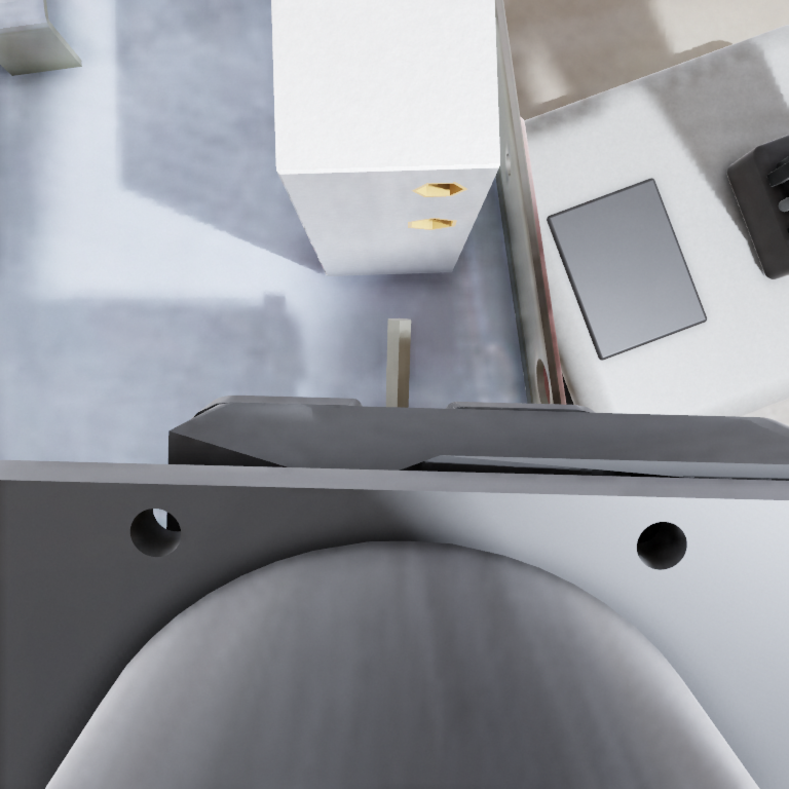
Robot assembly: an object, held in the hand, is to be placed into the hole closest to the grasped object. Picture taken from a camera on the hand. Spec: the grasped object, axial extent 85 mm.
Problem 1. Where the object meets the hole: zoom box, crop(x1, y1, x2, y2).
crop(320, 210, 580, 470)
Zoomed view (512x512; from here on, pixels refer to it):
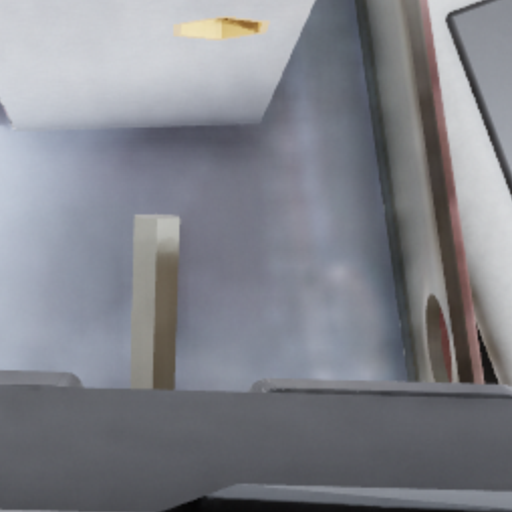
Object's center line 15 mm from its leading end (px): (151, 359)
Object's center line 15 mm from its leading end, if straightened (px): (161, 361)
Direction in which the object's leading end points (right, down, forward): [0.04, -0.98, -0.19]
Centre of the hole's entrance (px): (220, 28)
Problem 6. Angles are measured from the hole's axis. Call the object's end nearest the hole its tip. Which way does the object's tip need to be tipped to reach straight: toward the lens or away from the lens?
Away from the lens, by 12°.
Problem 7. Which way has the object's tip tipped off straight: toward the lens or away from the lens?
Toward the lens, by 12°.
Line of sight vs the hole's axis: 76 degrees
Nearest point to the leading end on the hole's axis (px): (226, 216)
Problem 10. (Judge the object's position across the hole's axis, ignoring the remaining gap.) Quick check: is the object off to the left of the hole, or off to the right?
It's off to the left.
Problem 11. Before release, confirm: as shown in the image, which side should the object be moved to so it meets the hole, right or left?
Right
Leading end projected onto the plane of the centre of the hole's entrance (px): (151, 26)
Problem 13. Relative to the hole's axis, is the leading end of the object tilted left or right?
Right
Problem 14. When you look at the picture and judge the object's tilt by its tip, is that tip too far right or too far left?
The tip is too far right.
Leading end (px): (157, 216)
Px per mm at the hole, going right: 9.5
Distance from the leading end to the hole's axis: 7.5 mm
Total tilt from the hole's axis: 13 degrees
